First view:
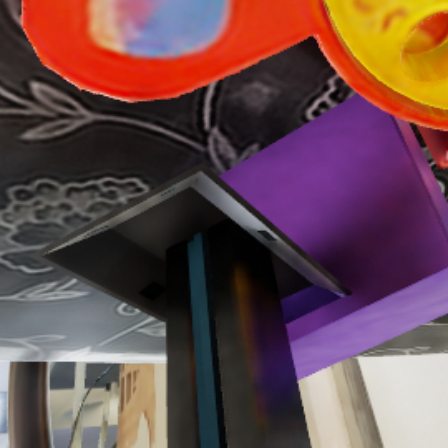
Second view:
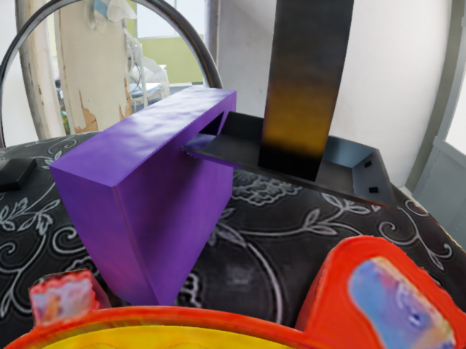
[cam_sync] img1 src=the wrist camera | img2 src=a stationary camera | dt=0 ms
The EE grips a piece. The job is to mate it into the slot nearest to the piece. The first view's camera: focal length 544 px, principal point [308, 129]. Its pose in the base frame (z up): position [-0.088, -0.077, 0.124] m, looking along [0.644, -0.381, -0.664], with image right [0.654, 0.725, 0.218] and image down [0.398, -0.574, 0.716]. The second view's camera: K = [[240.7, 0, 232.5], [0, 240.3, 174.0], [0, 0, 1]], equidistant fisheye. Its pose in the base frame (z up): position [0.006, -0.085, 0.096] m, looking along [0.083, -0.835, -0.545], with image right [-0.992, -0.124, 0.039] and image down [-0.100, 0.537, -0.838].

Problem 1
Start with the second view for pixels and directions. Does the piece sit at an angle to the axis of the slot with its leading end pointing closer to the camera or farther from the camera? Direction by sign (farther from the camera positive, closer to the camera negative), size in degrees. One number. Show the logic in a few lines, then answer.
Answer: Leading end at [209, 135]
50 mm back along its center line: [340, 170]
If it were straight, that would be at [341, 160]
The difference has a component of 1.2 px closer to the camera
At about 0.54 px/mm, that's 1.2 / 0.54 = 2.2 mm
Its back end leans asin(2.2 / 50) = 3° that way, so its leading end points farther from the camera
Answer: 3
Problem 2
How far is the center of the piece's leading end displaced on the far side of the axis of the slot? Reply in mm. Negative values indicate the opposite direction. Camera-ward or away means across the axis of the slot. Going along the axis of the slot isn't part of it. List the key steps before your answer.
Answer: The second view: leading end at [209, 135], slot at [206, 136]
The first view: leading end at [283, 309], slot at [282, 309]
Let g be the gap along the axis, d the offset away from the second view's camera, and s the offset downward in the second view
s ≈ -0.3 mm
In the second view it looks 0.9 mm out along the axis: 0.93 g + 0.36 d = 0.9
In the first view it looks -0.3 mm out along the axis: 0.6 g + 0.76 d + 0.25 s = -0.3
Solving: g = 1.6 mm, d = -1.5 mm
Answer: -1.5
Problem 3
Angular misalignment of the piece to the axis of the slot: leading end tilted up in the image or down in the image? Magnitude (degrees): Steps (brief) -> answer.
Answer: Leading end at [209, 135]
50 mm back along its center line: [340, 170]
If it were straight, that would be at [341, 160]
The difference has a component of 9.7 px down in the image
At about 2.84 px/mm, that's 9.7 / 2.84 = 3.4 mm
Its back end leans asin(3.4 / 50) = 4° that way, so its leading end points up in the image
Answer: Up, 4 degrees
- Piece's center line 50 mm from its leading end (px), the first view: [168, 231]
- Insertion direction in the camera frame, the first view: [0.51, 0.50, 0.70]
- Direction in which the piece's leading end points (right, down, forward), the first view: [0.46, 0.56, 0.69]
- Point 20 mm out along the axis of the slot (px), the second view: [256, 144]
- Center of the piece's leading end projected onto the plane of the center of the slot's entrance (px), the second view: [205, 135]
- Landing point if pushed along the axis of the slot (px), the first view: [286, 310]
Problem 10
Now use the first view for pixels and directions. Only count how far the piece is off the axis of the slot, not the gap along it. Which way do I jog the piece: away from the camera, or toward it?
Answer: away
